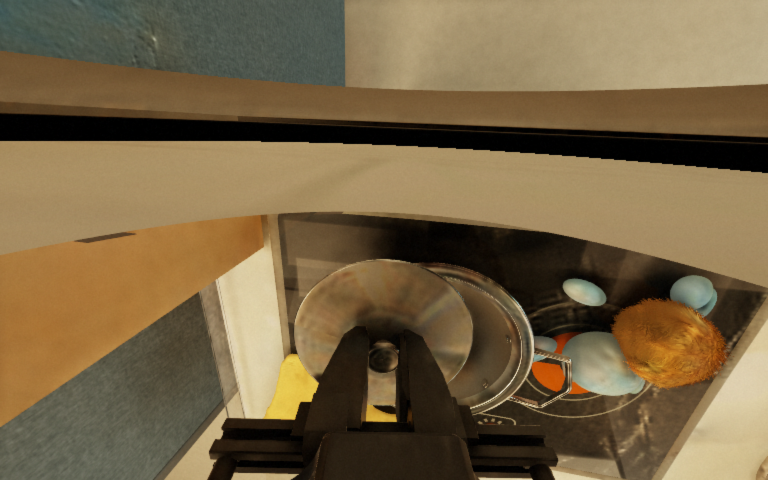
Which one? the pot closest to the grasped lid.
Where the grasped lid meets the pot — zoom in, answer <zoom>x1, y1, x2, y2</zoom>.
<zoom>210, 100, 590, 480</zoom>
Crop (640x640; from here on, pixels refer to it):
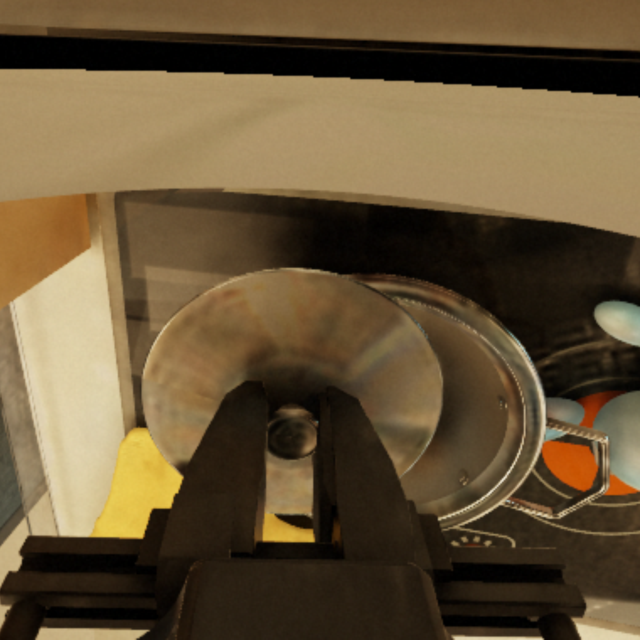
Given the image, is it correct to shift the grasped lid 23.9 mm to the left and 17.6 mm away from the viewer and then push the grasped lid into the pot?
Not yet. That move goes the wrong way. Swing the grasped lid's back end 10° to the left, pivoting on its leading end. Move the grasped lid 23.9 mm to the right and 17.6 mm away from the viewer. Then push it straight in.
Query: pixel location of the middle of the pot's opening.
[371, 420]
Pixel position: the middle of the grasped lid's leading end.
[292, 404]
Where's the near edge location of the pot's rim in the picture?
[391, 298]
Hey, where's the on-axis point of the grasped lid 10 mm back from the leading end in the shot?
[292, 430]
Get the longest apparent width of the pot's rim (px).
284 px
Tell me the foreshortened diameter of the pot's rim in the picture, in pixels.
218 px
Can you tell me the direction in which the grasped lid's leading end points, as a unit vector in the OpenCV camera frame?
[0.00, -0.36, 0.93]
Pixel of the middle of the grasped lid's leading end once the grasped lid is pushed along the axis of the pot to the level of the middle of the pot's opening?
[301, 363]
